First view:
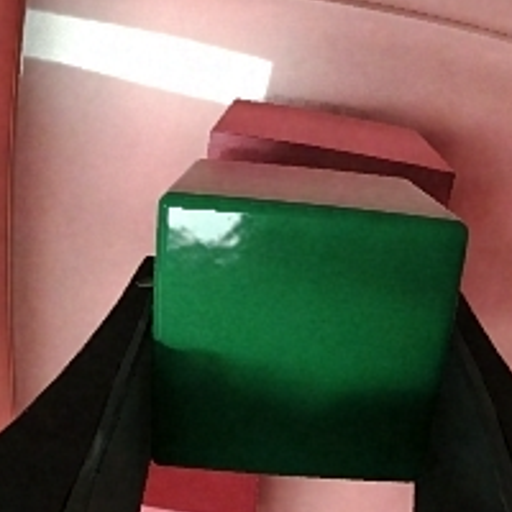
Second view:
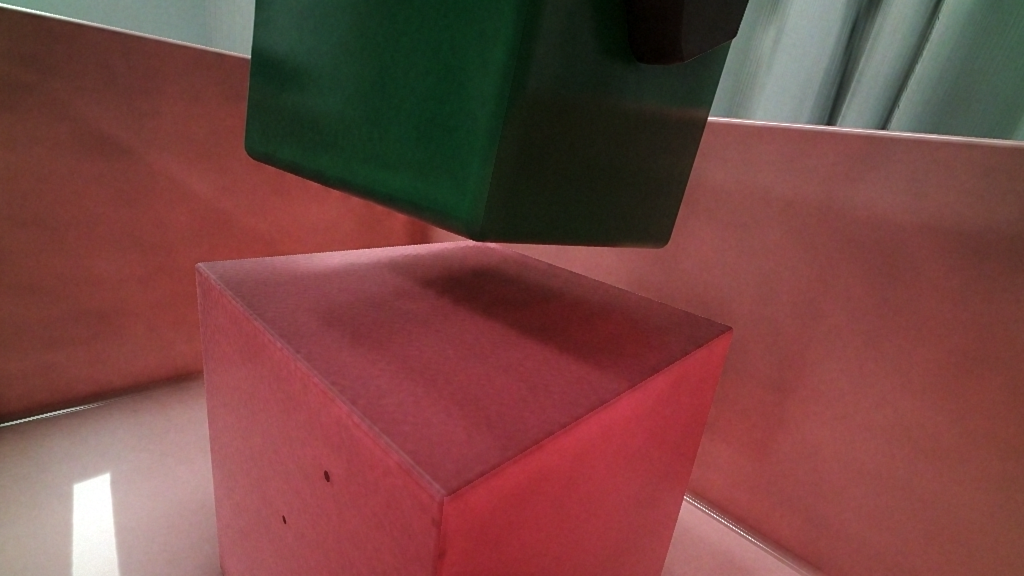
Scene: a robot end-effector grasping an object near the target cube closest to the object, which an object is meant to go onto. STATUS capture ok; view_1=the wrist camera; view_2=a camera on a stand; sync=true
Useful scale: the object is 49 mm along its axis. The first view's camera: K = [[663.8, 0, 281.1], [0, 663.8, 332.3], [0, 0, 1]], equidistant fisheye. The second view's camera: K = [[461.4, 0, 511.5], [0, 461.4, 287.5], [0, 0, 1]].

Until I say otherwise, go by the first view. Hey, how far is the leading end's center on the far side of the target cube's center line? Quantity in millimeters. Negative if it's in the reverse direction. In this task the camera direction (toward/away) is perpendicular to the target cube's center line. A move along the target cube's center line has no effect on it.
-3.3
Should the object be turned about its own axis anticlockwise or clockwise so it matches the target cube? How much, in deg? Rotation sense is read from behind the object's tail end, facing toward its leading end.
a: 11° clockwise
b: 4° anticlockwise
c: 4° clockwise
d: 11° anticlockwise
c
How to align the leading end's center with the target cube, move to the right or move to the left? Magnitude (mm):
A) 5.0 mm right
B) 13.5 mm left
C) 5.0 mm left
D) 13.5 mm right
A
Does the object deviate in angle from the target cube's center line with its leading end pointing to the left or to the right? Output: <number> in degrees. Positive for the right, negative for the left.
-2
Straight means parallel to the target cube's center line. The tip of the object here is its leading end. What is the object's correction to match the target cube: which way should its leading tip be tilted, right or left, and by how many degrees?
Right, 2 degrees
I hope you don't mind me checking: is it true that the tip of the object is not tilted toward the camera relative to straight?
Yes
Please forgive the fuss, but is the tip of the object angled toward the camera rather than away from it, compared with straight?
No
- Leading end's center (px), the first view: [292, 270]
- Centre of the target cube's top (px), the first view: [313, 264]
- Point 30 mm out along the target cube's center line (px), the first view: [317, 316]
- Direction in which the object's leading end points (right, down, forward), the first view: [-0.02, -0.36, 0.93]
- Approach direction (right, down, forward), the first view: [0.02, -0.45, 0.89]
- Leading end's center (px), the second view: [469, 208]
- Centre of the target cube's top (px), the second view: [473, 294]
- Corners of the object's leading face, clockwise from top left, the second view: [237, 157], [467, 193], [669, 252], [476, 247]
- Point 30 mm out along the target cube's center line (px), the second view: [500, 84]
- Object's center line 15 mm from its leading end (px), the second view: [489, 109]
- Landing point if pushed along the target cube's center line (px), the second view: [461, 282]
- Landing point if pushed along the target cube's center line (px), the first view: [292, 252]
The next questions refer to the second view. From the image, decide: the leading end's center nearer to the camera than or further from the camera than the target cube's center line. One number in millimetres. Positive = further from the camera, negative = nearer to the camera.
5.5
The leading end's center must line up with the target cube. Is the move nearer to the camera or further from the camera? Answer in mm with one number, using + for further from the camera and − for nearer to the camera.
-5.5
